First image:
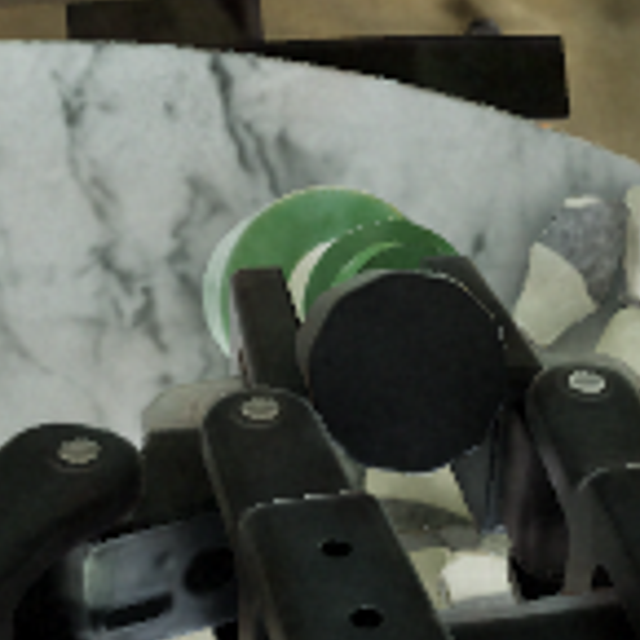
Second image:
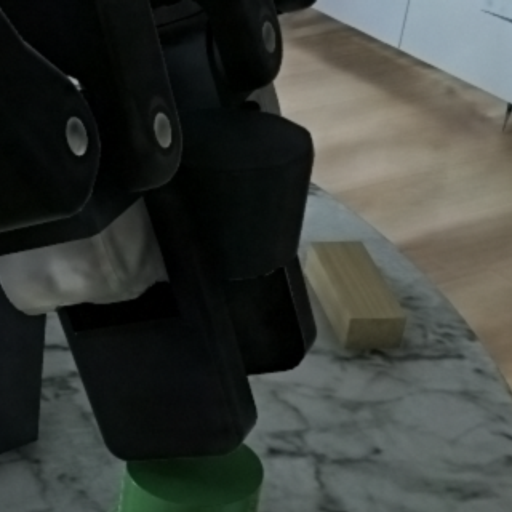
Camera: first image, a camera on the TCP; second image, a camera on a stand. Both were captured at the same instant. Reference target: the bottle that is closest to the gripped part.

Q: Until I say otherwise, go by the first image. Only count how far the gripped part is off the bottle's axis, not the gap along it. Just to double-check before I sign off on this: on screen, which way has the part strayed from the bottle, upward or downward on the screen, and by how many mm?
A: Downward, 5.2 mm
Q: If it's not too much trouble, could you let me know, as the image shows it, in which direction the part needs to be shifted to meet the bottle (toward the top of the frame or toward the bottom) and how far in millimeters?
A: Toward the top of the frame, 5.2 mm
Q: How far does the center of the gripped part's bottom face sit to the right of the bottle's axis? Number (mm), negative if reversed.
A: -9.3
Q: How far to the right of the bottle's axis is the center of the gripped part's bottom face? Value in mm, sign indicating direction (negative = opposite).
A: -9.3
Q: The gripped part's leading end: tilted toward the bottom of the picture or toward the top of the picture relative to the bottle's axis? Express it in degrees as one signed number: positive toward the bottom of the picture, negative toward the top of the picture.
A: -1
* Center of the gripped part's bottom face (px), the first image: (384, 364)
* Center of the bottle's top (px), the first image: (411, 313)
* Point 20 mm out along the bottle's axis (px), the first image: (443, 318)
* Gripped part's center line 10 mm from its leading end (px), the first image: (400, 372)
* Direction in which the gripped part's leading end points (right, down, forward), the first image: [0.00, 0.02, 1.00]
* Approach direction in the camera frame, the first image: [0.01, 0.03, 1.00]
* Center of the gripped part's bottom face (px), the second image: (213, 244)
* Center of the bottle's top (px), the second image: (194, 465)
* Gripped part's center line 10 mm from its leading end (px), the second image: (221, 172)
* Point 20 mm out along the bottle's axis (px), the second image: (210, 343)
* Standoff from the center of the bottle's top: 29.1 mm
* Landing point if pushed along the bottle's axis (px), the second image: (190, 424)
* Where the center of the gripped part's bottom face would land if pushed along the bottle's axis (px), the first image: (347, 350)
